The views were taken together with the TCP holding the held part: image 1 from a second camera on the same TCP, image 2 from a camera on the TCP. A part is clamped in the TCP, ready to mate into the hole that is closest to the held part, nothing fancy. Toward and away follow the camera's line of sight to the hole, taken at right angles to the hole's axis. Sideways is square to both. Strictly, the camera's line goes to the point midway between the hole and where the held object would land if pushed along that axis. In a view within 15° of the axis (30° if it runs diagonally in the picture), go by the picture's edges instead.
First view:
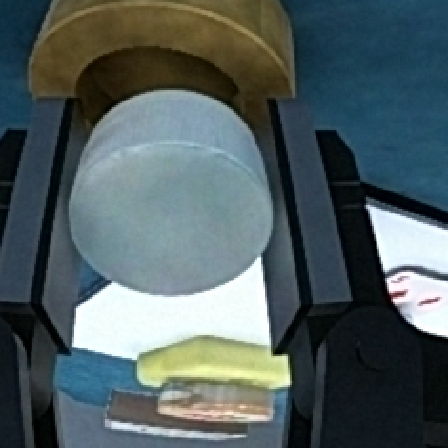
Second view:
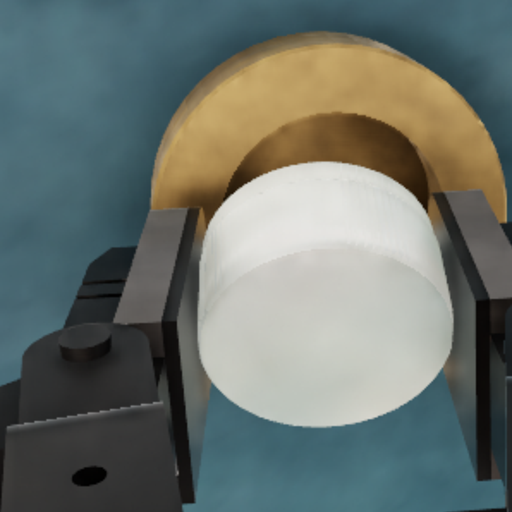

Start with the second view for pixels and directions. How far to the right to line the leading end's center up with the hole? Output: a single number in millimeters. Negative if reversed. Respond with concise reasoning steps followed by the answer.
Leading end at [319, 253], hole at [334, 224]
Gap along the axis ≈ 13.1 mm
Pushed straight in, it lands at [306, 226]
Its miss has a component of 25.7 px to the left
Scale that way ≈ 7.03 px/mm
Offset = 25.7 / 7.03 = 3.7 mm
So: 3.7

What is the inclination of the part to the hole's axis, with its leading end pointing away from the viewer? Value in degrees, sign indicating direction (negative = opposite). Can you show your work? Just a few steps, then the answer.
Leading end at [319, 253]
10 mm back along its center line: [323, 306]
If it were straight, that would be at [330, 277]
The difference has a component of 25.7 px away from the viewer
At about 7.57 px/mm, that's 25.7 / 7.57 = 3.4 mm
Its back end leans asin(3.4 / 10) = 20° that way, so its leading end points toward the viewer
So: -20

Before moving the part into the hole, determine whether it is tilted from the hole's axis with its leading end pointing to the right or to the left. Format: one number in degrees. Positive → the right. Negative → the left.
14
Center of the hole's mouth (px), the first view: [158, 106]
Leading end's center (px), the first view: [171, 167]
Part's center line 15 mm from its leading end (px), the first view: [170, 224]
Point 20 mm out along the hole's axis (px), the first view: [143, 200]
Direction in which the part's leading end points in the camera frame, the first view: [-0.01, -0.45, 0.89]
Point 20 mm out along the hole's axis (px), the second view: [358, 266]
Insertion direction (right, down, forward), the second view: [-0.17, -0.22, 0.96]
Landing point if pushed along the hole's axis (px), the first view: [179, 108]

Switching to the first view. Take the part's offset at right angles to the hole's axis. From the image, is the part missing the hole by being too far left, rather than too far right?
No

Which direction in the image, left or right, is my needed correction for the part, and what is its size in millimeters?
Left, 4.0 mm
